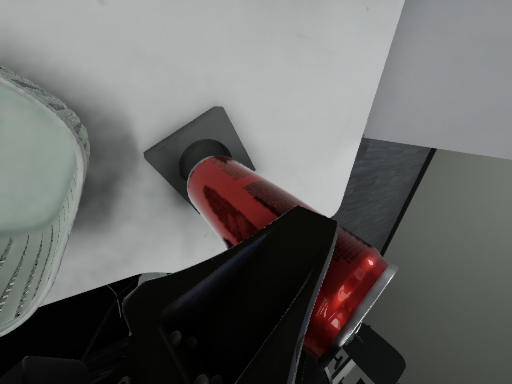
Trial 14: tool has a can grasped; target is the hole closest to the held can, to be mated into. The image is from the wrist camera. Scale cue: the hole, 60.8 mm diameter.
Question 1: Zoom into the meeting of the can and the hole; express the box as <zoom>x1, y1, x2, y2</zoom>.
<zoom>100, 90, 390, 380</zoom>
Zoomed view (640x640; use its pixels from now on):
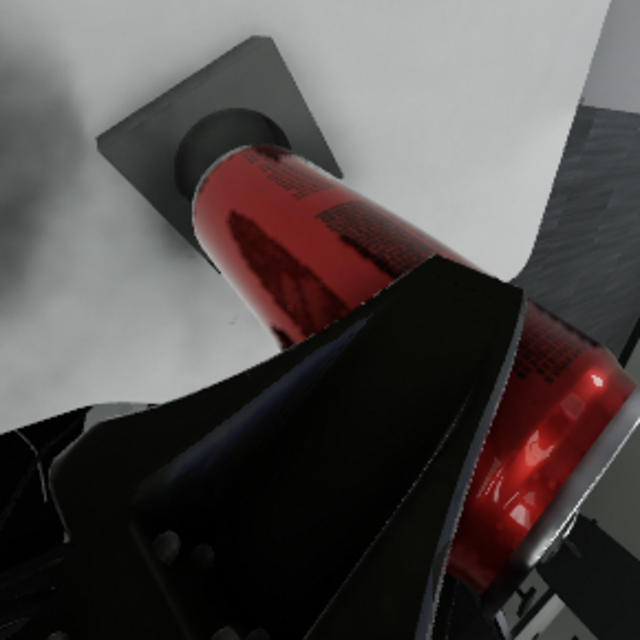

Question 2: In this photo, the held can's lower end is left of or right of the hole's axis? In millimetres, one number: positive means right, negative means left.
-4

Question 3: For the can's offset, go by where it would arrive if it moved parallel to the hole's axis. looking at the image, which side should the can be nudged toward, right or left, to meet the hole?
right

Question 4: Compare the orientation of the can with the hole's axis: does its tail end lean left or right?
right

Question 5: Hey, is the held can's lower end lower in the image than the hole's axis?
yes

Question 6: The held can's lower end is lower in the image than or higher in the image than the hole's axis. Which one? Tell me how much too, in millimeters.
lower, 6 mm

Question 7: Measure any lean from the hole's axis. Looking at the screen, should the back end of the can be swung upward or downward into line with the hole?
upward

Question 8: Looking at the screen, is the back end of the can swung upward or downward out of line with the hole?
downward
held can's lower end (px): (250, 200)
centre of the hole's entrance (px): (238, 169)
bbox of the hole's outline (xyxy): [174, 108, 293, 225]
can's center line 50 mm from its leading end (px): (311, 255)
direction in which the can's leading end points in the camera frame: [-0.60, -0.45, 0.66]

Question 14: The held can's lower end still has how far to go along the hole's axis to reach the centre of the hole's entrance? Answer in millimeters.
Unclear at this size: roughly 20 to 41 mm. A closer look would help.
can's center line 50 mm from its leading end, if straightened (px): (298, 248)
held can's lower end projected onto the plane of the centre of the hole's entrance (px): (231, 181)
